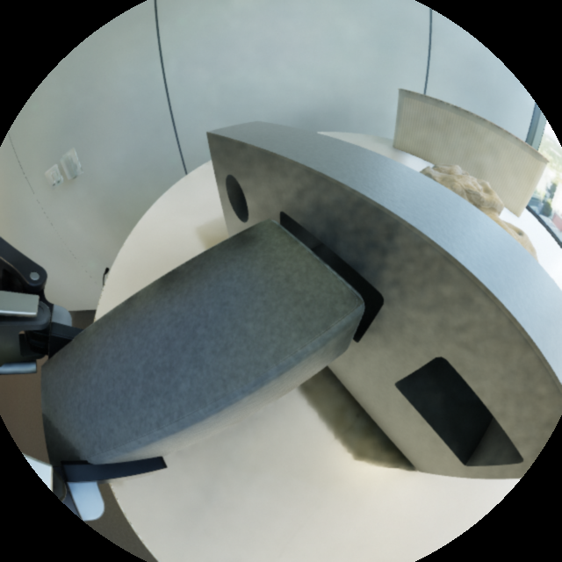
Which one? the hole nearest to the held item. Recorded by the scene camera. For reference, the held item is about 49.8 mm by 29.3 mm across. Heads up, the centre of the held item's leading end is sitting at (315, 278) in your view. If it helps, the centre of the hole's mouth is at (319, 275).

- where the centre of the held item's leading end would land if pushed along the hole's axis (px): (319, 275)
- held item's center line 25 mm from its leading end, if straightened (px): (253, 313)
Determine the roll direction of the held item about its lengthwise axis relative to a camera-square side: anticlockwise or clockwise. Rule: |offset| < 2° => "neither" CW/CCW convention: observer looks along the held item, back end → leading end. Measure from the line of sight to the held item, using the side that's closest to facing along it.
anticlockwise
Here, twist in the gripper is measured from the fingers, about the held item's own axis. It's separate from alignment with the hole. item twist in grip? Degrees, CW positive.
-2°
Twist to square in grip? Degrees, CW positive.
+2°
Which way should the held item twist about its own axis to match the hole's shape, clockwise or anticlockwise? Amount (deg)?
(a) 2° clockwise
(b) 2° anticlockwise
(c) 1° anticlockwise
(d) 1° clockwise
a
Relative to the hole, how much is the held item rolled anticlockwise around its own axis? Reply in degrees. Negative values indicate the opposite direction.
2
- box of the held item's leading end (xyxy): [275, 216, 370, 340]
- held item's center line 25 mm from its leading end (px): (254, 316)
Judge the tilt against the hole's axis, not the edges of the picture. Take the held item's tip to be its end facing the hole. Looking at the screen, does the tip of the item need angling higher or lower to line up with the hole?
Lower
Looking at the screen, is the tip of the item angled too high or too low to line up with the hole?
Too high
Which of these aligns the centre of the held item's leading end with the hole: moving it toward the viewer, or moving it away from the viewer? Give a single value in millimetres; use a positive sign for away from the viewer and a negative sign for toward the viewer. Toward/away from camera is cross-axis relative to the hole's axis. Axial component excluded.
0.1
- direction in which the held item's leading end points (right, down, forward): [0.83, -0.50, 0.25]
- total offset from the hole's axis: 0.1 mm
